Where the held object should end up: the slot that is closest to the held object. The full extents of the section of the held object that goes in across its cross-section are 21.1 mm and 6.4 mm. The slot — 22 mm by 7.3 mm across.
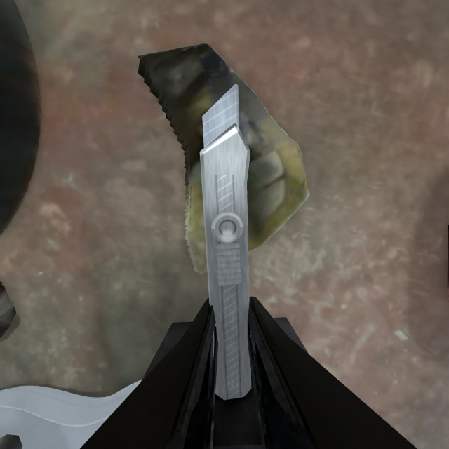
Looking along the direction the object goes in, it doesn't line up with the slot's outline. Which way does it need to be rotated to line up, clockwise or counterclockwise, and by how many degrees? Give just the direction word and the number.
clockwise 6
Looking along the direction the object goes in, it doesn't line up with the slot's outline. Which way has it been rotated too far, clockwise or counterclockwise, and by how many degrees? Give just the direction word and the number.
counterclockwise 6
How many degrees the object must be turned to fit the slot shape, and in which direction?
6° clockwise
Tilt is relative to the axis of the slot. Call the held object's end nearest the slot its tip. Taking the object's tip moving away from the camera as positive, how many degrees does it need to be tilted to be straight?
-7°
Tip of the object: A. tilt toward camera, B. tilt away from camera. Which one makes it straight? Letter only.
A
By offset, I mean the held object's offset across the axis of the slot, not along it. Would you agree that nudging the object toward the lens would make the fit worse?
Yes
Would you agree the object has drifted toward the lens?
Yes
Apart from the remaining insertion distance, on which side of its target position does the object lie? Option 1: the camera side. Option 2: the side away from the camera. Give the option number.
1
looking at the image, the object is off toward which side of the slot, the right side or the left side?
the right side
